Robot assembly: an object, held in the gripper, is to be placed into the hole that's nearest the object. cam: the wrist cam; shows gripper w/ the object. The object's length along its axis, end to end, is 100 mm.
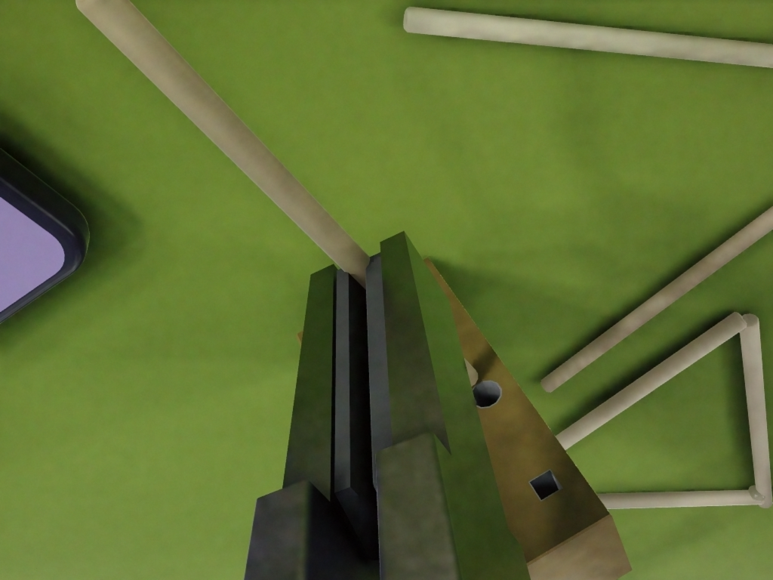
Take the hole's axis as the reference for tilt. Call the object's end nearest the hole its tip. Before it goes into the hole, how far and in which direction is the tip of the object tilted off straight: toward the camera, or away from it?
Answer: 8.7° away from the camera

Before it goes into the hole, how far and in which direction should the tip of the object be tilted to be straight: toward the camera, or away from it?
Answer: 8.7° toward the camera

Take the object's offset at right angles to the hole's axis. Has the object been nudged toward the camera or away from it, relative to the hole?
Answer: Away from it

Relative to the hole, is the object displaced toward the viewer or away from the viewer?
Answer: Away from the viewer

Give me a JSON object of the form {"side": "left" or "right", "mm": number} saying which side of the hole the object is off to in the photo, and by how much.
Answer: {"side": "left", "mm": 1.5}

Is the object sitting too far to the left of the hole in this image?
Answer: Yes

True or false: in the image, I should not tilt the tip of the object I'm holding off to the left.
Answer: False
